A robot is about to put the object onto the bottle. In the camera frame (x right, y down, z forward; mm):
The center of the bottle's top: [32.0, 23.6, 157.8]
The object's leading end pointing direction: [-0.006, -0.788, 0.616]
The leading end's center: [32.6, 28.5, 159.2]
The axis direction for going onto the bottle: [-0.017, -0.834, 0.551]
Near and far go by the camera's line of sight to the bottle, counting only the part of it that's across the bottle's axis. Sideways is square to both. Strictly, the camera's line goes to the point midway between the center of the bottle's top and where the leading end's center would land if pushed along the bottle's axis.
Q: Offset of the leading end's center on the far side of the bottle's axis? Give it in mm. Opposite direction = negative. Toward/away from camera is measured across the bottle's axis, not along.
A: 3.9

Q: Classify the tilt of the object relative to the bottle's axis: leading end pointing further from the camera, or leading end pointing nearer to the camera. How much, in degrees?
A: 5 degrees further

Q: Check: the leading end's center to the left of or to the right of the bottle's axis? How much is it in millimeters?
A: 0.4 mm left

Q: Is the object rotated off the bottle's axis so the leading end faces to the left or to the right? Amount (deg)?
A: 0 degrees
